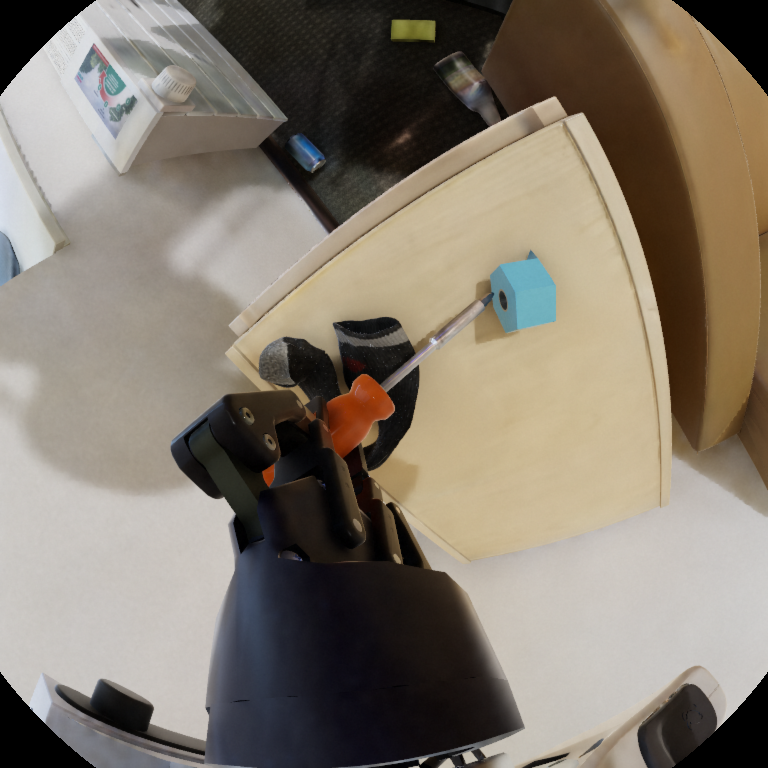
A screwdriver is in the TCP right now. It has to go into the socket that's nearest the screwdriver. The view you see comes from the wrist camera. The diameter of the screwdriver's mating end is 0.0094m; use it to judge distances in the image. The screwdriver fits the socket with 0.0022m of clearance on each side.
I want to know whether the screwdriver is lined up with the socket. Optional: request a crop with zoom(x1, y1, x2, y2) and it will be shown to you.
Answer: zoom(430, 250, 530, 350)
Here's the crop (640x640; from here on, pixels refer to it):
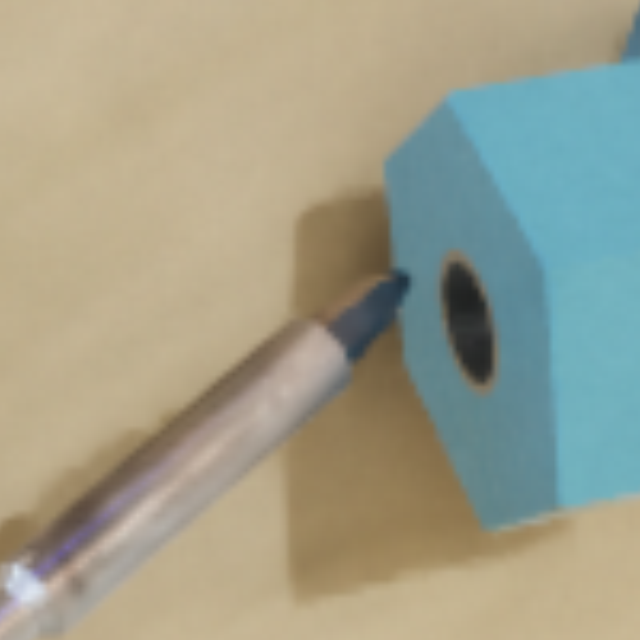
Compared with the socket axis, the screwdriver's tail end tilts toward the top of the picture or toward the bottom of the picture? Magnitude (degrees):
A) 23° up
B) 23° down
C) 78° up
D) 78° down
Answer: B
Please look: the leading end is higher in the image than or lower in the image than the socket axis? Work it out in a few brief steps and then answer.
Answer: Leading end at [404, 277], socket at [468, 322]
Gap along the axis ≈ 5.8 mm
Pushed straight in, it lands at [452, 268]
Its miss has a component of 56.1 px toward the top of the picture
Scale that way ≈ 9.09 px/mm
Offset = 56.1 / 9.09 = 6.2 mm
Answer: Higher
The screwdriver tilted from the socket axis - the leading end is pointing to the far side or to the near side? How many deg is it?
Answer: 21° to the far side
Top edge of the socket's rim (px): [454, 260]
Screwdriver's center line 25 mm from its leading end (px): [260, 402]
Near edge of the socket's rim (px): [489, 318]
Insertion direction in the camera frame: [0.97, -0.23, -0.06]
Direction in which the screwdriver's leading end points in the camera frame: [0.74, -0.64, 0.20]
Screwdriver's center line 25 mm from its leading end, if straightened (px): [191, 321]
